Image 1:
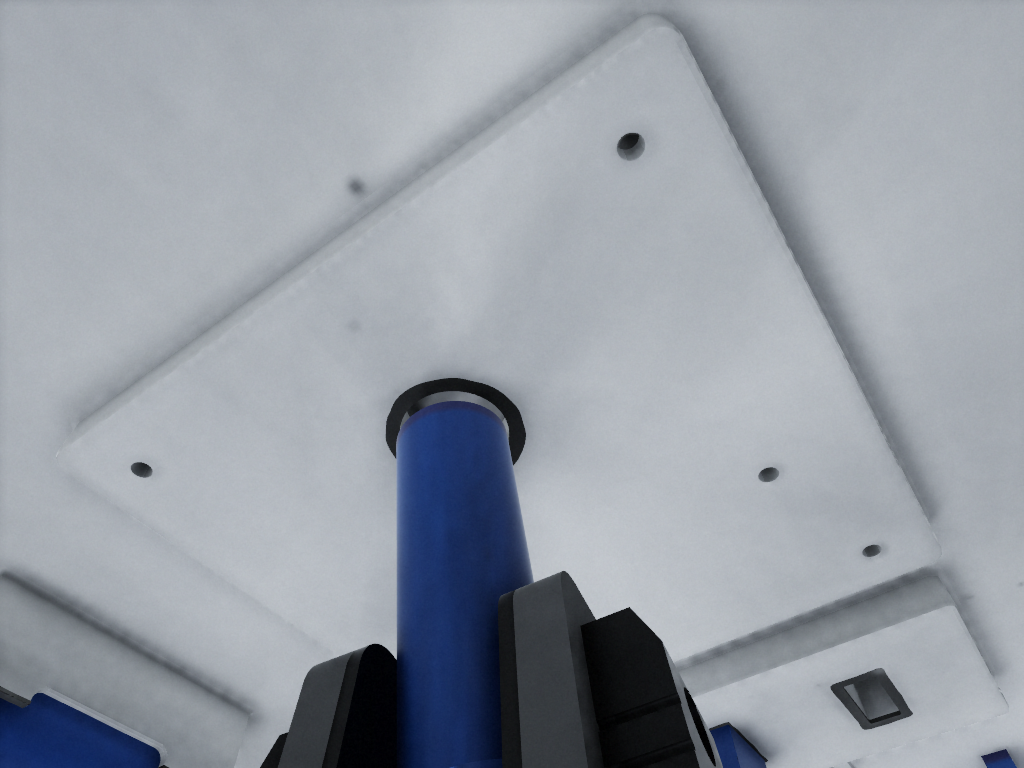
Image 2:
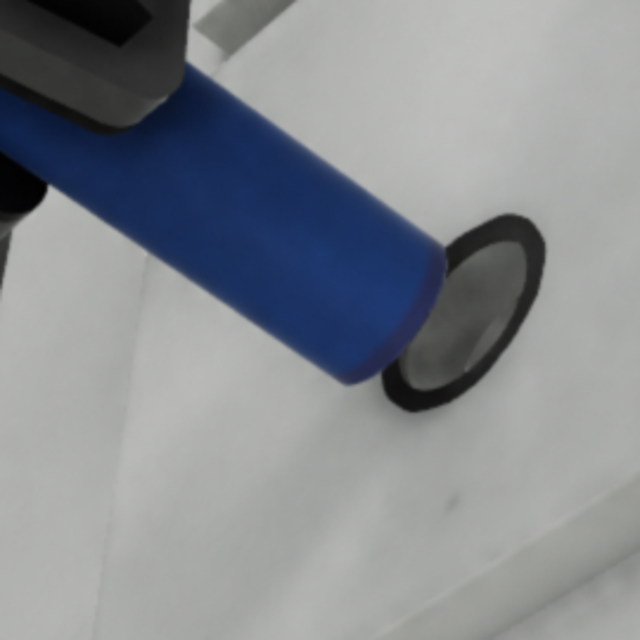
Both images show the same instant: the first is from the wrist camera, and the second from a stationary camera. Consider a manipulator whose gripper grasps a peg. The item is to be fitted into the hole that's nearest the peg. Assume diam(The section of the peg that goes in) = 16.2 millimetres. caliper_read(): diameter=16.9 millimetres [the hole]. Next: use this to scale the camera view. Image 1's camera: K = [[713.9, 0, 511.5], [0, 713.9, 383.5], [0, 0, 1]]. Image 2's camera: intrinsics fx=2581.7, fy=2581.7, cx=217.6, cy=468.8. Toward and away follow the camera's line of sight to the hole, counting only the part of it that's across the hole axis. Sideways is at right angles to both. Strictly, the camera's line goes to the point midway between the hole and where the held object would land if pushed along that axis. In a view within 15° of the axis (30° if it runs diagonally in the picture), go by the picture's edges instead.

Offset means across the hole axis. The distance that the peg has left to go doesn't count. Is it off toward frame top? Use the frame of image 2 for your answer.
No

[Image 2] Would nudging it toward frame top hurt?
No

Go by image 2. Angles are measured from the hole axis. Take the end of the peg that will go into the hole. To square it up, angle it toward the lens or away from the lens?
Away from the lens

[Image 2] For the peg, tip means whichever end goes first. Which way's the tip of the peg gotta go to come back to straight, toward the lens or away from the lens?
Away

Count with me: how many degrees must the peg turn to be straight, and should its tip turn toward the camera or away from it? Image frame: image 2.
7 degrees, away from the camera.
